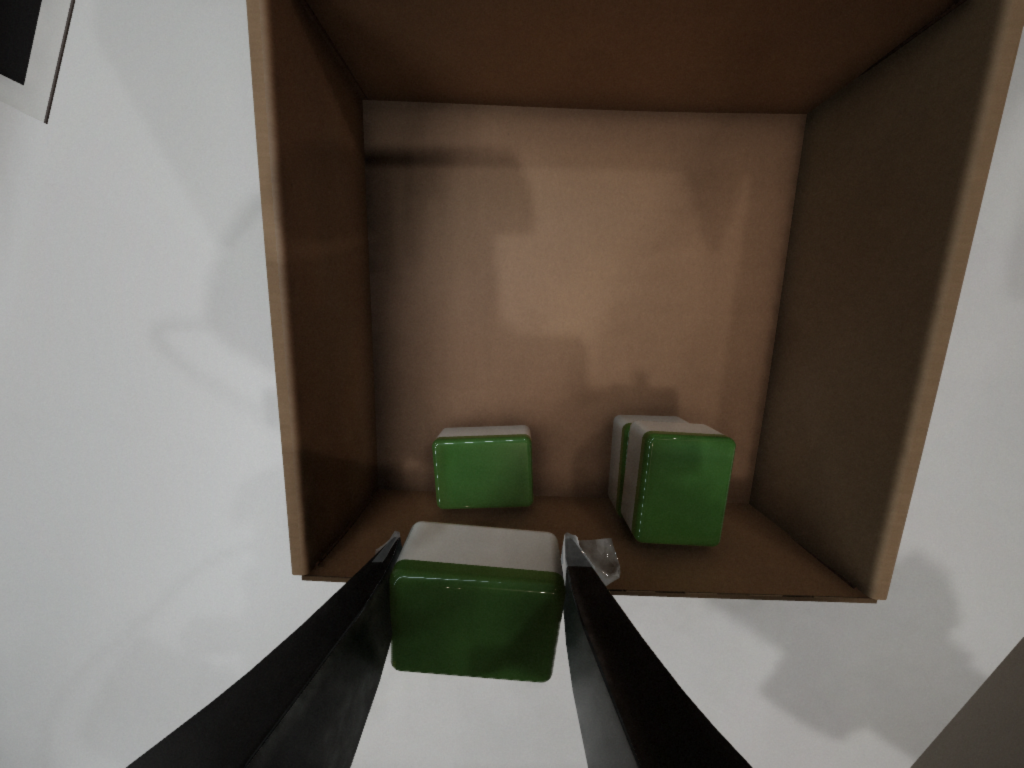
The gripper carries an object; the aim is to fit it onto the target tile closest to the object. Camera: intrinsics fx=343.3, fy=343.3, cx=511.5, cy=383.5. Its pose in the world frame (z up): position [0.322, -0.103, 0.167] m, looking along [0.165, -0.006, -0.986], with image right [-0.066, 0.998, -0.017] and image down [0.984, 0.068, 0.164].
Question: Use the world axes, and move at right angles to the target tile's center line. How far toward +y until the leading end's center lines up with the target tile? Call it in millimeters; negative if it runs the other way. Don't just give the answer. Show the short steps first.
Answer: Move to the right ≈ -6.0 mm, along [0.12, 0.99, 0.00]
Move further from the camera ≈ -9.1 mm, along [0.99, -0.12, 0.00]
y: -6.0 × 0.99 + -9.1 × -0.12 = -4.8 mm
Final answer: -4.8

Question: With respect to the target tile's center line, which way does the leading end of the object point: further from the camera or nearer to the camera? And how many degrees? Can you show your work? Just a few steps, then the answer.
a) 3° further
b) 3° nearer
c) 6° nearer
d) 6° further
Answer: If it were straight, the object would be seen about 38° from end-on
It's seen about 44° from end-on
Its tail end leans 44 - 38 = 6° further from the camera, so its leading end points nearer to the camera
Final answer: c

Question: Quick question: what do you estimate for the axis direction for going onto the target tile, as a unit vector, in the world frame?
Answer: [0.00, 0.00, -1.00]

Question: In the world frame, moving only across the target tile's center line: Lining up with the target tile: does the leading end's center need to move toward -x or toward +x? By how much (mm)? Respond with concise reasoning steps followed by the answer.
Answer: Move to the right ≈ -6.0 mm, along [0.12, 0.99, 0.00]
Move further from the camera ≈ -9.1 mm, along [0.99, -0.12, 0.00]
x: -6.0 × 0.12 + -9.1 × 0.99 = -9.7 mm
Final answer: -x, 9.7 mm

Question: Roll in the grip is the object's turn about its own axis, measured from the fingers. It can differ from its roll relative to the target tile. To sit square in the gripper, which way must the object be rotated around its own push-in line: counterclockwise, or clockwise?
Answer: It must be rotated counterclockwise, by 6 degrees.

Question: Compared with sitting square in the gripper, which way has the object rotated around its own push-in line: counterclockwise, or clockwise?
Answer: It has rotated clockwise, by 6 degrees.

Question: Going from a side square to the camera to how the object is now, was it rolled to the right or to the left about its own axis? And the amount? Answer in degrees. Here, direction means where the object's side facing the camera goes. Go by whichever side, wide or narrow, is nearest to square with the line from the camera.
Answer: left, 2°

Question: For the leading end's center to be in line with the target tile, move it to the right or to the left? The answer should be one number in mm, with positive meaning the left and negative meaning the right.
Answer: 6.0

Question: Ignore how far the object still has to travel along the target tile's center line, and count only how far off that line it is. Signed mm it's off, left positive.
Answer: -6.0 mm

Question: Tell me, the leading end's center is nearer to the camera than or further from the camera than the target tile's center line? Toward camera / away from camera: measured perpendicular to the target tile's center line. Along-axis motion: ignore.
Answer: further

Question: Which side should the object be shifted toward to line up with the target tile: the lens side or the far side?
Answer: the lens side

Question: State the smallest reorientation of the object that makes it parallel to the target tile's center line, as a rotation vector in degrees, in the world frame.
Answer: [0, -7, 0]

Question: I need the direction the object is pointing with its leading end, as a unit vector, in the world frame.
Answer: [-0.11, -0.01, -0.99]

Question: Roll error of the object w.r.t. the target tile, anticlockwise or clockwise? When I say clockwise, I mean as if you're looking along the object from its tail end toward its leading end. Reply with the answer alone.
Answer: clockwise

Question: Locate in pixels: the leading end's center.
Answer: (482, 566)

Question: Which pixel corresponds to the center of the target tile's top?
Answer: (482, 475)

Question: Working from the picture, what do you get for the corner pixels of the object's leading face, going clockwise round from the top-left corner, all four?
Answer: (414, 517), (557, 529), (545, 612), (413, 601)

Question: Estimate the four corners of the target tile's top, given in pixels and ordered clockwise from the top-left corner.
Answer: (431, 441), (531, 438), (533, 508), (436, 510)

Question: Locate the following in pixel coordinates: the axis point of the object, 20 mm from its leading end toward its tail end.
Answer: (474, 627)

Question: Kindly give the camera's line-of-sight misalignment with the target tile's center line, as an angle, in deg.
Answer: 25°

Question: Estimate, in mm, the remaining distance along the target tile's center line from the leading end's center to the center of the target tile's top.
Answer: 45.2 mm

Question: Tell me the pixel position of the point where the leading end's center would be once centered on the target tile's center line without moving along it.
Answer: (468, 537)

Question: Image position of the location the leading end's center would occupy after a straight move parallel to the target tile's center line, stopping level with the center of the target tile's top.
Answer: (492, 496)

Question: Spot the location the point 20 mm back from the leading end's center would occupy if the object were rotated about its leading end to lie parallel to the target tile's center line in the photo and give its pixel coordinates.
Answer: (474, 620)
